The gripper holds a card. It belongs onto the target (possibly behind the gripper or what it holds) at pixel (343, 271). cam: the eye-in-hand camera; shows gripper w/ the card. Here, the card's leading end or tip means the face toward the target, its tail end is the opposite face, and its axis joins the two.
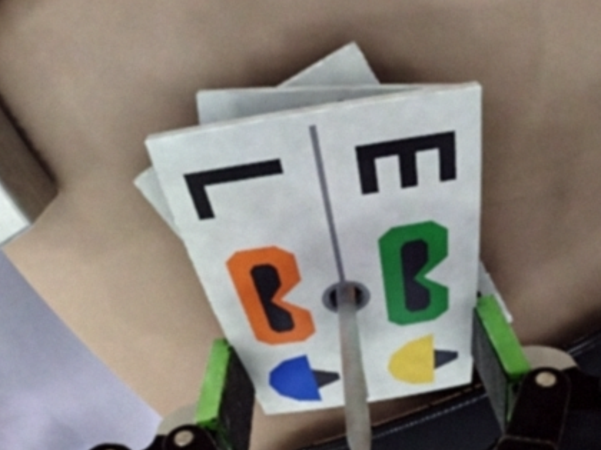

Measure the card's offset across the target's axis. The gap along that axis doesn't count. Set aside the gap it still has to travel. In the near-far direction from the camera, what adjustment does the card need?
Move it farther from the camera.
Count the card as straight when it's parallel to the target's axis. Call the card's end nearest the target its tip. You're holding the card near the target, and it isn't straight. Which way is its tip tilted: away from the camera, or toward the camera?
toward
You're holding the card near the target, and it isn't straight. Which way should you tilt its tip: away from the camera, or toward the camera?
away
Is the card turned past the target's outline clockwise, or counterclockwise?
counterclockwise
